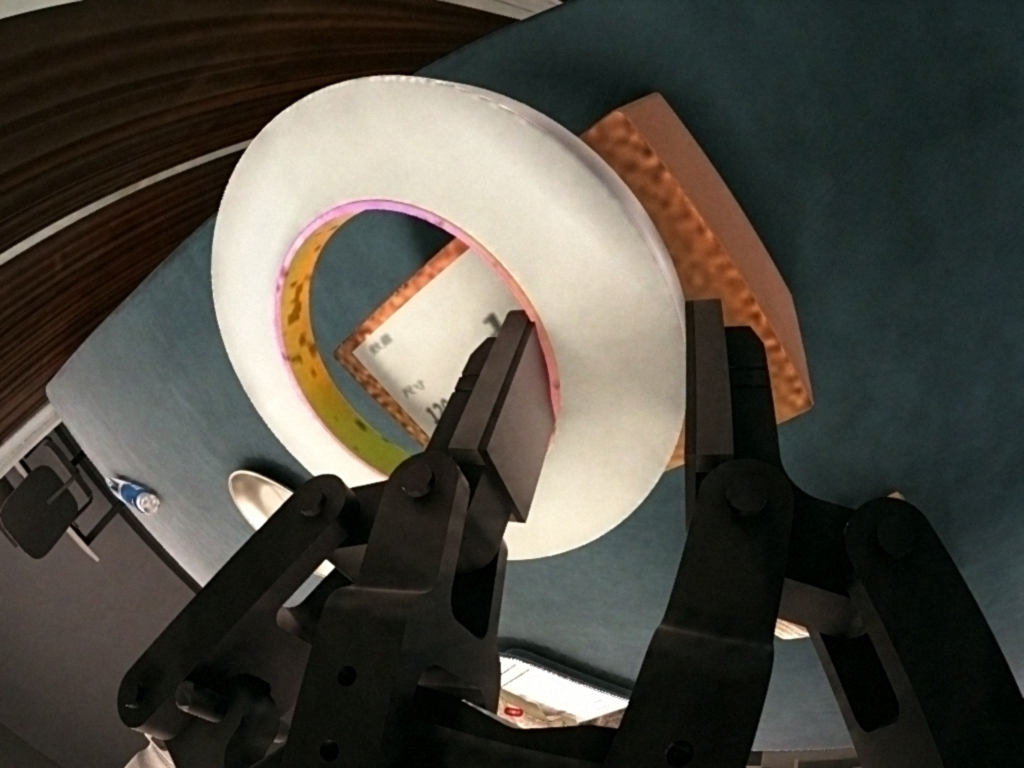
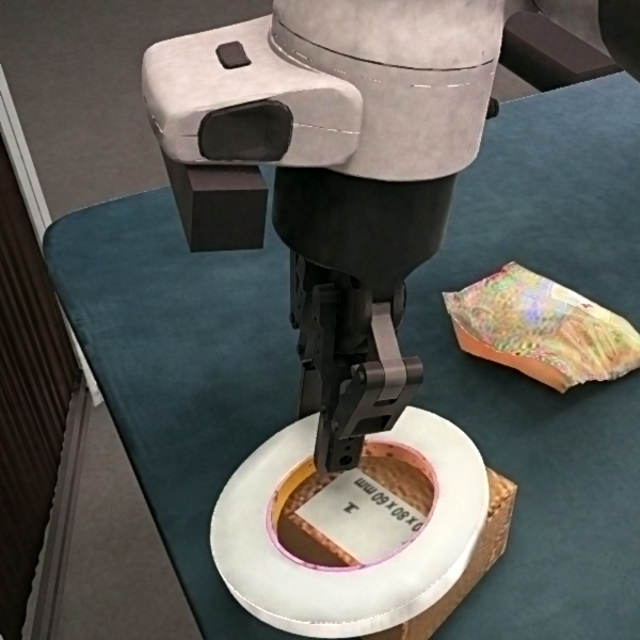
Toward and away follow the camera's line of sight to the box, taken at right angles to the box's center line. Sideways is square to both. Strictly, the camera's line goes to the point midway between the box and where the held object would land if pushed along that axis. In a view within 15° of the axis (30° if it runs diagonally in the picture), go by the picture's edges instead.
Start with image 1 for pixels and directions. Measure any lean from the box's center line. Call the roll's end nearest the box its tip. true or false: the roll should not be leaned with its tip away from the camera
true

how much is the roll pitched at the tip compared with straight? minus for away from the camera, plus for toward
-4°

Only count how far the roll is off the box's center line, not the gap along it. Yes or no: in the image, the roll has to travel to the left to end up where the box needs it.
No

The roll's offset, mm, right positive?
-28.0 mm

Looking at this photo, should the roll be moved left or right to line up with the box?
It should be moved right.
